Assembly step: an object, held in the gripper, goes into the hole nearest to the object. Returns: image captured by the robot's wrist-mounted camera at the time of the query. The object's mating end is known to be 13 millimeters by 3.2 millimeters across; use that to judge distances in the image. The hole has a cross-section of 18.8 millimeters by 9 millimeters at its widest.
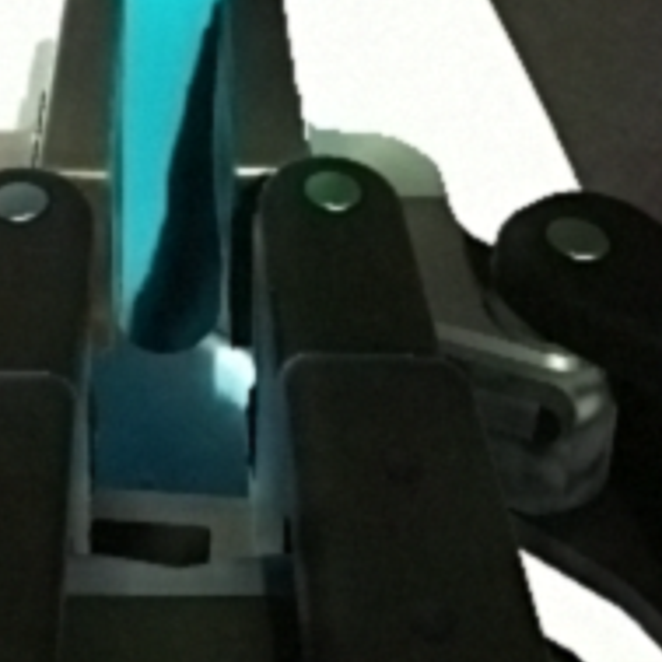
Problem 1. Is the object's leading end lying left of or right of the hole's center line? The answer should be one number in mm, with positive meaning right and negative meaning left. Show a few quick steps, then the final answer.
Leading end at (167, 348), hole at (136, 549)
Gap along the axis ≈ 27.1 mm
Pushed straight in, it lands at (167, 519)
Its miss has a component of 31.2 px right
Scale that way ≈ 7.77 px/mm
Offset = 31.2 / 7.77 = 4.0 mm
Final answer: 4.0
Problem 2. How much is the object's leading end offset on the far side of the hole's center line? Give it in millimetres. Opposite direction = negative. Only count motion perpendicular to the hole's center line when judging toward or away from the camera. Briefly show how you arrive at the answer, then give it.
Leading end at (167, 348), hole at (136, 549)
Gap along the axis ≈ 27.1 mm
Pushed straight in, it lands at (167, 519)
Its miss has a component of 29.2 px away from the camera
Scale that way ≈ 6.3 px/mm
Offset = 29.2 / 6.3 = 4.6 mm
Final answer: 4.6
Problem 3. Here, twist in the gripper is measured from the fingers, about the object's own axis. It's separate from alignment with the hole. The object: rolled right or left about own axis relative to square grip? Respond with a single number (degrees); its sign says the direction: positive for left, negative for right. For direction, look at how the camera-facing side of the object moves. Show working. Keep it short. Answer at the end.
Across its leading end, its midline runs from (134, 350) to (200, 346)
Square in the fingers, that would run from (133, 348) to (200, 348)
So it's rolled about 6° right
Final answer: -6
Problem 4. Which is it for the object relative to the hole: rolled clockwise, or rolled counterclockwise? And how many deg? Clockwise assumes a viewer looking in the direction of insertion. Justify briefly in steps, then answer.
Across its leading end, its midline runs from (134, 350) to (200, 346)
Matched to the hole, that would run from (134, 346) to (200, 350)
So it's rolled about 11° counterclockwise
Final answer: Counterclockwise, 11°
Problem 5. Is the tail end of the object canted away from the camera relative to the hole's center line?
Yes
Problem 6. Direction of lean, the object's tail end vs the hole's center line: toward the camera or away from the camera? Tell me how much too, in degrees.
Away, 4°
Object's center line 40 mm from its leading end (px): (169, 45)
